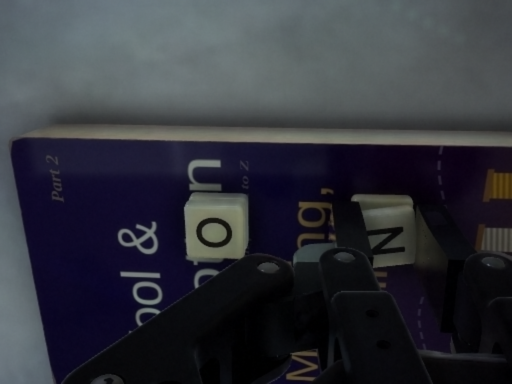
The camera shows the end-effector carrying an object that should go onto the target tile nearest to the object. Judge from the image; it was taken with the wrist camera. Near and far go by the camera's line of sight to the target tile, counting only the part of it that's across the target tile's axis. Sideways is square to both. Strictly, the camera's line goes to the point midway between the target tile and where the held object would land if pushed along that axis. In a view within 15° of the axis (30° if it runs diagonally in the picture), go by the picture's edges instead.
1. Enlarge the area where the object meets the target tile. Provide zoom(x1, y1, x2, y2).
zoom(310, 160, 450, 300)
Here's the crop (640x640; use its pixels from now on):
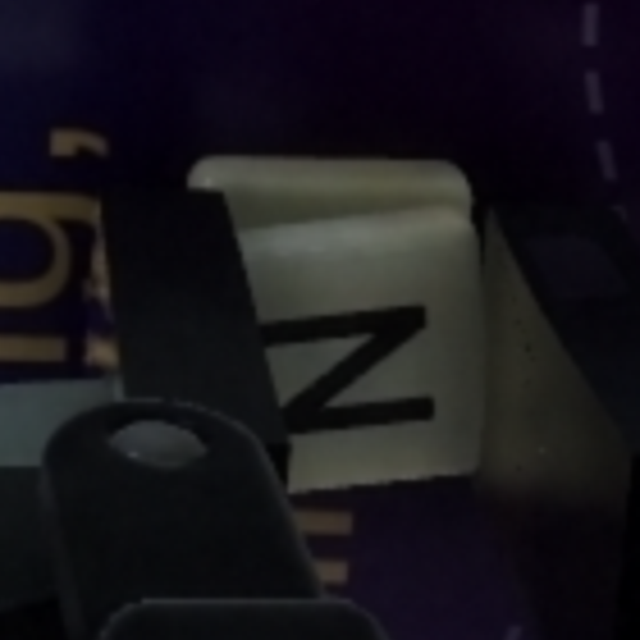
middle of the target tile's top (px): [324, 306]
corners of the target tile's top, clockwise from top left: [193, 176], [478, 181], [451, 430], [178, 424]
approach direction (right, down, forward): [0.07, -0.37, 0.93]
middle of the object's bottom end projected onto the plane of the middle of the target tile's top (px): [336, 334]

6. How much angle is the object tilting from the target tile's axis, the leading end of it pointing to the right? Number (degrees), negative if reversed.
+1

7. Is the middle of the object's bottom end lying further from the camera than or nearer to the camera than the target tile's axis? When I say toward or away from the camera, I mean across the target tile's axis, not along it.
further

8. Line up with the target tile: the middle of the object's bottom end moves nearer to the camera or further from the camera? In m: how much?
nearer, 0.0024 m

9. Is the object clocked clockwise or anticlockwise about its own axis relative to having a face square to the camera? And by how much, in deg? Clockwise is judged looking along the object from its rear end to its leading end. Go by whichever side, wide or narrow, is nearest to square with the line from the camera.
clockwise, 10°

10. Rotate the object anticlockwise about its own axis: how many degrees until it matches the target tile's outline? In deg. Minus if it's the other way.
-10

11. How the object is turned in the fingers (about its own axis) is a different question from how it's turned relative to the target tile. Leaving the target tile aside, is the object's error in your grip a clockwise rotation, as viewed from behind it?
No

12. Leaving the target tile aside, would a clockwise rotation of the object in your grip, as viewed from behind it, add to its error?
No
